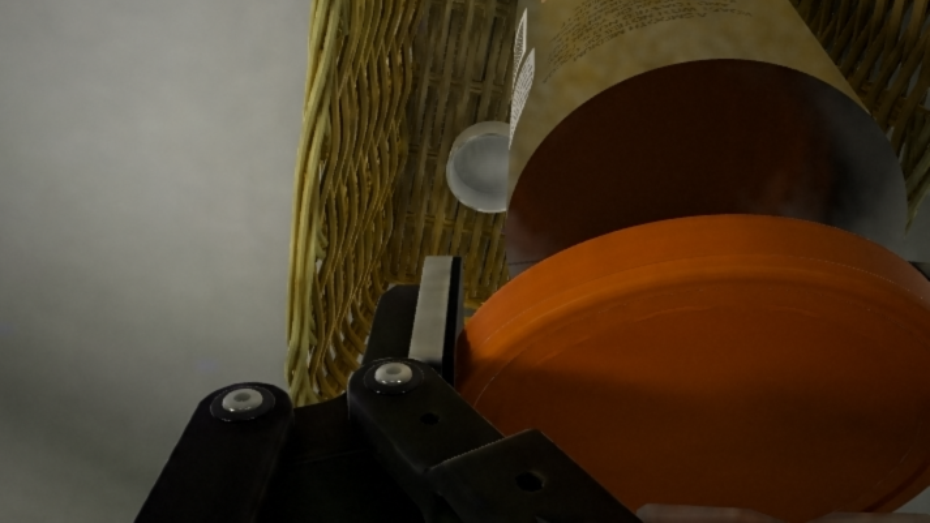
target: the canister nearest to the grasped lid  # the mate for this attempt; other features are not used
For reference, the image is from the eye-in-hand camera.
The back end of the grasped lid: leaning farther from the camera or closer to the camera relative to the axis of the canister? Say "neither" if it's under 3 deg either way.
Farther
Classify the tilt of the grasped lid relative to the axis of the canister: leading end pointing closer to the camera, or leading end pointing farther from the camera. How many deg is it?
Closer, 12 deg
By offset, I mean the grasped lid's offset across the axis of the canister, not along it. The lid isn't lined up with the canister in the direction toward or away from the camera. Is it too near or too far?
Too far
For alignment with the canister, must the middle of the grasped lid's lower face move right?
Yes
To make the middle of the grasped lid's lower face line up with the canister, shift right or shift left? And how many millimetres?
Right, 8 mm
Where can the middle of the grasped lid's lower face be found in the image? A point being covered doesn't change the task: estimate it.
(687, 394)
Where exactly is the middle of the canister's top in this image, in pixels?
(699, 242)
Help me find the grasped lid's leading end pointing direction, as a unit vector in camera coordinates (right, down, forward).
[0.04, -0.69, 0.72]
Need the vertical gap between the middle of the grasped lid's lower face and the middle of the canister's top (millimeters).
37 mm
